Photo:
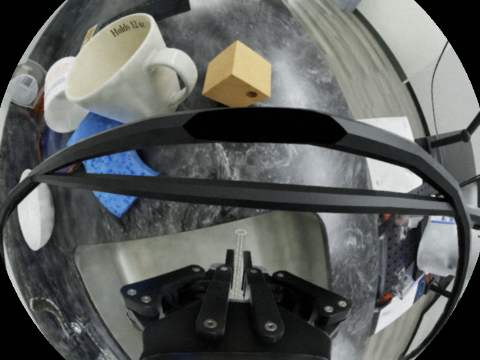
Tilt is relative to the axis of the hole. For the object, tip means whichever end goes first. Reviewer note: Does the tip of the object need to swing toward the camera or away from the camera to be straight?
The tip needs to swing 14° away from the camera.

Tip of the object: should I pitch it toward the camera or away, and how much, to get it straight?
Away, 14°

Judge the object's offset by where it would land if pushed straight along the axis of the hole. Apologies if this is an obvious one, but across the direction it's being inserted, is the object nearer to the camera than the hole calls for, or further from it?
further

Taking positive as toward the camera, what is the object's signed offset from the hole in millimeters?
-4 mm
